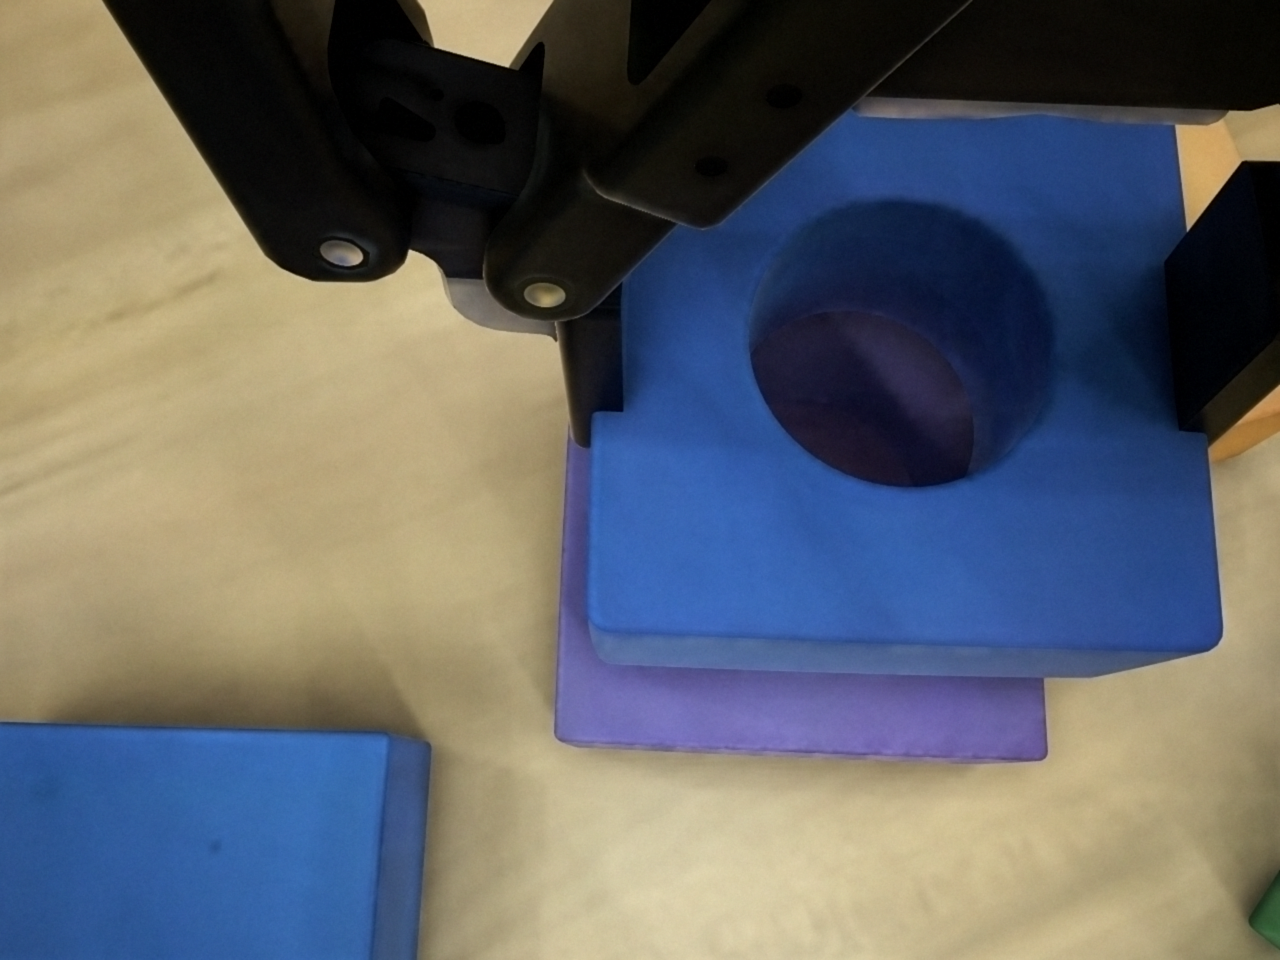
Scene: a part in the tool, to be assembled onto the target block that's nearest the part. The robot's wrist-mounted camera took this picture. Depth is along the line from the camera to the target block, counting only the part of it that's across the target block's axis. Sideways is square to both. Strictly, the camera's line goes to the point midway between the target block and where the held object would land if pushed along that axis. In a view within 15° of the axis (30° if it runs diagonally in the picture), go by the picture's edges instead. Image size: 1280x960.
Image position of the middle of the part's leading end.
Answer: [846, 427]
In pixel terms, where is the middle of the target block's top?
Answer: [800, 513]
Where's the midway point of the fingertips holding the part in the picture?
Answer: [868, 413]
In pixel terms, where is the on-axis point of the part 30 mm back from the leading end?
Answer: [885, 359]
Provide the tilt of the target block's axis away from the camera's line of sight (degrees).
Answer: 15°
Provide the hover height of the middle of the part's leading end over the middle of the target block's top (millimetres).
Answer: 9.4 mm
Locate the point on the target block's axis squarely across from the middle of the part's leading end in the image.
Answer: [807, 499]
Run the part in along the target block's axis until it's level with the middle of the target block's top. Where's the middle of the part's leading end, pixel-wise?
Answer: [836, 445]
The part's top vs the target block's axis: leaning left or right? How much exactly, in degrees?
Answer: Right, 1°
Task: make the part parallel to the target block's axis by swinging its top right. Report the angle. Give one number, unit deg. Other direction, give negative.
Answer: -1
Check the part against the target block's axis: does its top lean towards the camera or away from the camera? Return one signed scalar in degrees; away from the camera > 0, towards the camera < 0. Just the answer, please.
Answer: 0
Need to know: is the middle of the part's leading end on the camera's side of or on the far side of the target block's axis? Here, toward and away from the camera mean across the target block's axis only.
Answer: Far side
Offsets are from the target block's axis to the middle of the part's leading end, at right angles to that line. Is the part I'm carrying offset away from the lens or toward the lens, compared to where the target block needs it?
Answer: It's offset away from the lens.
